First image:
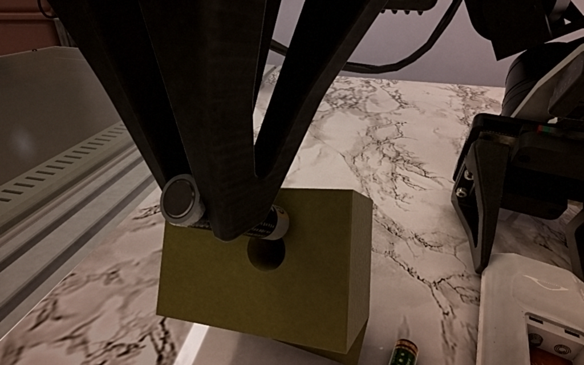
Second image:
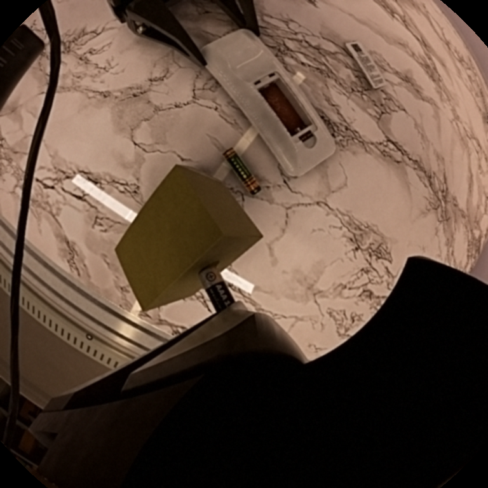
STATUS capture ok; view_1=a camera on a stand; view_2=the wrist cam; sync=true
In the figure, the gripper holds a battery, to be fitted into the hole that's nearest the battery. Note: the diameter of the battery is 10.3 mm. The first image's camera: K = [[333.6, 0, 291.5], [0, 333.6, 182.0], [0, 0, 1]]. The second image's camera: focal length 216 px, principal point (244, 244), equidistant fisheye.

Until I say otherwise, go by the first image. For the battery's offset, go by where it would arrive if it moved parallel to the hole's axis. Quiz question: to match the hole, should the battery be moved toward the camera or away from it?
Away from it
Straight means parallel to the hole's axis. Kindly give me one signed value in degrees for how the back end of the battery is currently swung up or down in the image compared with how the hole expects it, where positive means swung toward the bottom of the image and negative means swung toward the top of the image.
-6°
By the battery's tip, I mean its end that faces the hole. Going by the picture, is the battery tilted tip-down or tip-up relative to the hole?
tip-down
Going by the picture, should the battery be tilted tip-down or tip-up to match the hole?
tip-up
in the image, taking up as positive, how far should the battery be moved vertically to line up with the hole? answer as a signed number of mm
-8 mm
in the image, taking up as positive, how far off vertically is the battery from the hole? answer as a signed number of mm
+8 mm
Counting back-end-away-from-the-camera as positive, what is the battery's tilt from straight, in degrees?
2 degrees
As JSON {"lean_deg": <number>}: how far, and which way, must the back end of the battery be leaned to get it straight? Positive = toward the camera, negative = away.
{"lean_deg": 2}
